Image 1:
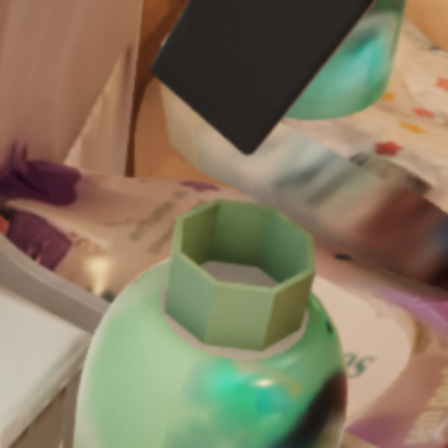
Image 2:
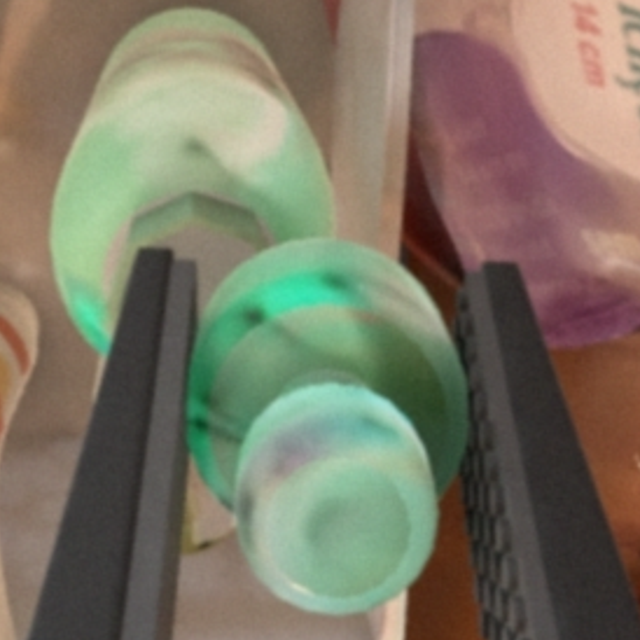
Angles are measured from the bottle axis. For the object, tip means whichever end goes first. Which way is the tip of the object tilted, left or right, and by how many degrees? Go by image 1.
Right, 4 degrees

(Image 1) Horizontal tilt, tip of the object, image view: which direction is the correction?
Left

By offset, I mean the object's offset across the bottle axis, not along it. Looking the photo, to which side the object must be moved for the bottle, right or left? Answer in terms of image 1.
Left

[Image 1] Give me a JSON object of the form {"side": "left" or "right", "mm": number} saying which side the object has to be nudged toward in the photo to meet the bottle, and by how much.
{"side": "left", "mm": 2.5}

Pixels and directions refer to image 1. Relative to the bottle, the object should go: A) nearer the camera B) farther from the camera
A

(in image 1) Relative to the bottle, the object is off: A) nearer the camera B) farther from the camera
B

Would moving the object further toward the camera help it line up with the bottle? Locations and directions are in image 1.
Yes

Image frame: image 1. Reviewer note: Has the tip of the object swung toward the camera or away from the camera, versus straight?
The tip has swung 4° away from the camera.
